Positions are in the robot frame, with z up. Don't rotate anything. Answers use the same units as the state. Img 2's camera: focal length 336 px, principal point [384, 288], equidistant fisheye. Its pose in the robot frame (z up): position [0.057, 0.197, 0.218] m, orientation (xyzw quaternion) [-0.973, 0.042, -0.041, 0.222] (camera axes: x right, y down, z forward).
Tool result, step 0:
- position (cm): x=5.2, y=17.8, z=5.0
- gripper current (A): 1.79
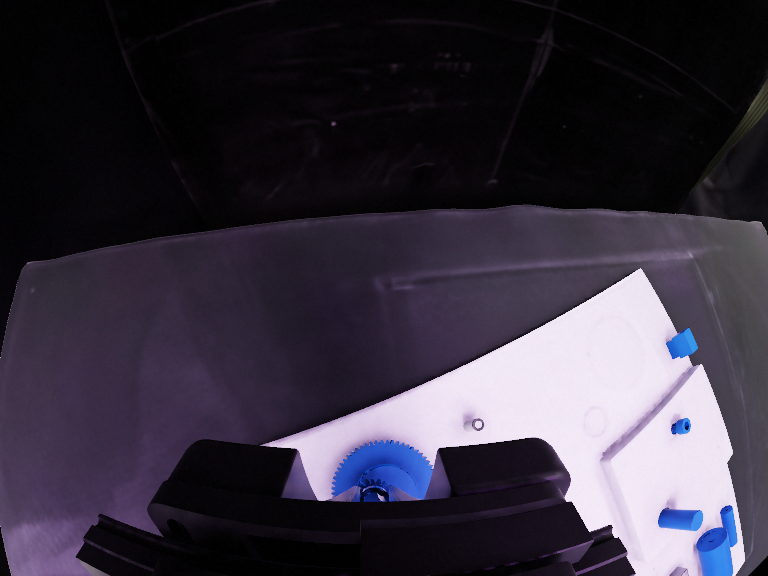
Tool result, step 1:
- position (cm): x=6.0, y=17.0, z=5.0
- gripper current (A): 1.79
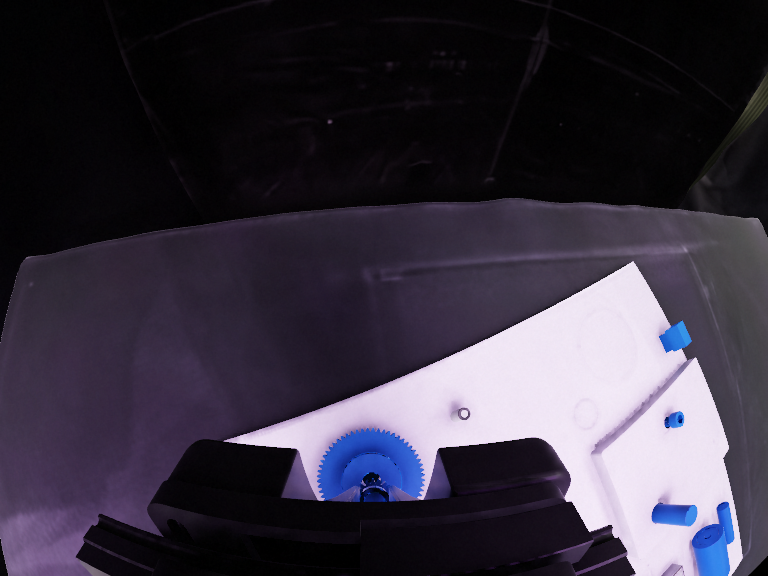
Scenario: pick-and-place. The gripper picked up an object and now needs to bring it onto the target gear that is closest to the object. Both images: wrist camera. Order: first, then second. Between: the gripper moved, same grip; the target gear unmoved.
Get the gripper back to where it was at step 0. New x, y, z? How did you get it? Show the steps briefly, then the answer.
Now at x=6.0, y=17.0, z=5.0
Move by x=-0.8, y=0.8, z=0.0
x: 6.0 - 0.8 = 5.2
y: 17.0 + 0.8 = 17.8
z: 5.0 + 0.0 = 5.0
So: x=5.2, y=17.8, z=5.0
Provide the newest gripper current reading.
1.79 A
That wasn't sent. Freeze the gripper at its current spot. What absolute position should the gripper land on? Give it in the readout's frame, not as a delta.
x=6.0, y=17.0, z=5.0
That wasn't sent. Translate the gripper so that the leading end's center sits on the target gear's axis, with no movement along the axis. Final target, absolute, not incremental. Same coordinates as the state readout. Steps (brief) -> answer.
Now at x=6.0, y=17.0, z=5.0
Move by x=0.0, y=0.8, z=0.0
x: 6.0 + 0.0 = 6.0
y: 17.0 + 0.8 = 17.8
z: 5.0 + 0.0 = 5.0
So: x=6.0, y=17.8, z=5.0
